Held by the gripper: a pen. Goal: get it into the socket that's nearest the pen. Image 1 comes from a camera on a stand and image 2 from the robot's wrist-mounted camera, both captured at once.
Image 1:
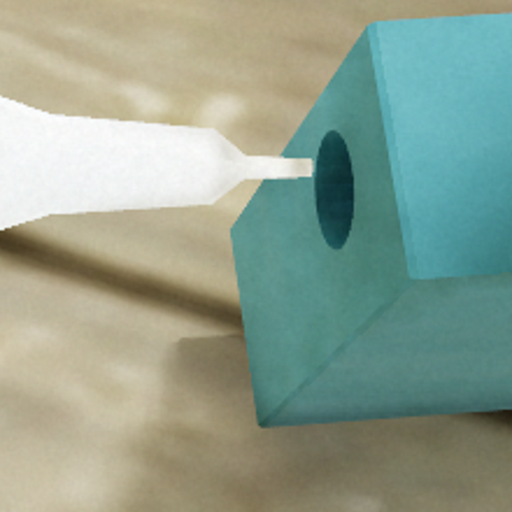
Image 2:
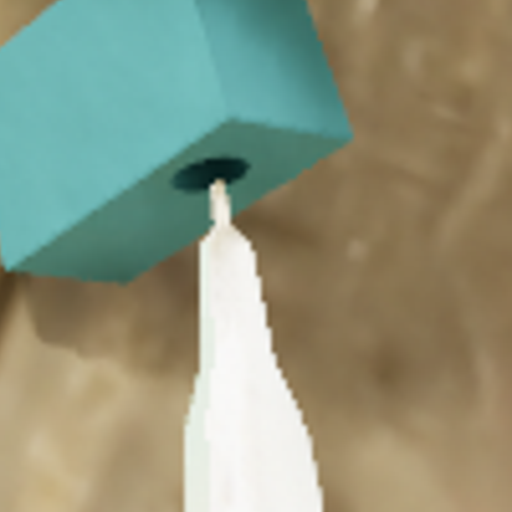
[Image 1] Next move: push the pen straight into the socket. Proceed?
No. Swing the pen's tail end 5 deg toward the bottom of the picture and 8 deg nearer to the camera, pivoting on its leading end. Shift the pen 1.9 mm toward the bottom of the picture and 1.4 mm further from the camera. Then guide it straight in.
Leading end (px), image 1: (310, 168)
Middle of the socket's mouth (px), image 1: (333, 190)
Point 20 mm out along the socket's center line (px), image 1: (90, 206)
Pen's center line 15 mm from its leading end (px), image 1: (122, 165)
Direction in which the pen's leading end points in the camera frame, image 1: [1.00, 0.02, -0.07]
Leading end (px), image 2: (218, 184)
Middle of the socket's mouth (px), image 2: (209, 174)
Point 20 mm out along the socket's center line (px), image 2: (256, 338)
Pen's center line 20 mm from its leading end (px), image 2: (237, 354)
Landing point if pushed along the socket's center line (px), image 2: (212, 166)
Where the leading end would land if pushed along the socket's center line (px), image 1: (338, 166)

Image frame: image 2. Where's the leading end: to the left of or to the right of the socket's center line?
Right

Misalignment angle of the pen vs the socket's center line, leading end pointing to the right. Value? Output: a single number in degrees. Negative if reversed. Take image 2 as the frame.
9

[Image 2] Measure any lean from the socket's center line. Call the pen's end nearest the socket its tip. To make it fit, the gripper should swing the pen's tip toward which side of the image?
Left
